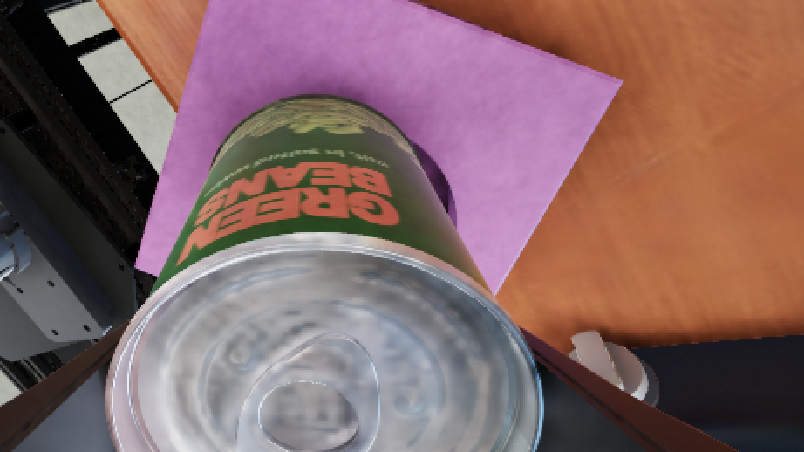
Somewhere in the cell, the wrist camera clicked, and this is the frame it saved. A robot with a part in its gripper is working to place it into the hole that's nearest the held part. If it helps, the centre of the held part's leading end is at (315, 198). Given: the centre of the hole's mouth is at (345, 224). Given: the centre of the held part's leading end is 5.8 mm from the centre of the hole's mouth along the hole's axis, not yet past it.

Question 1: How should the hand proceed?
Swing the part's back end 7 deg left and 3 deg to the near side, pivoting on its leading end. Move the part 11.0 mm right and 9.6 mm to the far side. Then guide it straight in.
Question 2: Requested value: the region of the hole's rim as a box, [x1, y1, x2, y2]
[241, 120, 456, 315]
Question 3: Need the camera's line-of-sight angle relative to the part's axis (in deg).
27
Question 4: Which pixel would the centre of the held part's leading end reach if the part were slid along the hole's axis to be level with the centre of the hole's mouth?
(317, 191)
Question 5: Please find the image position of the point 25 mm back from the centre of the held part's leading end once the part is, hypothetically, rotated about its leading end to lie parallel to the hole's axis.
(305, 236)
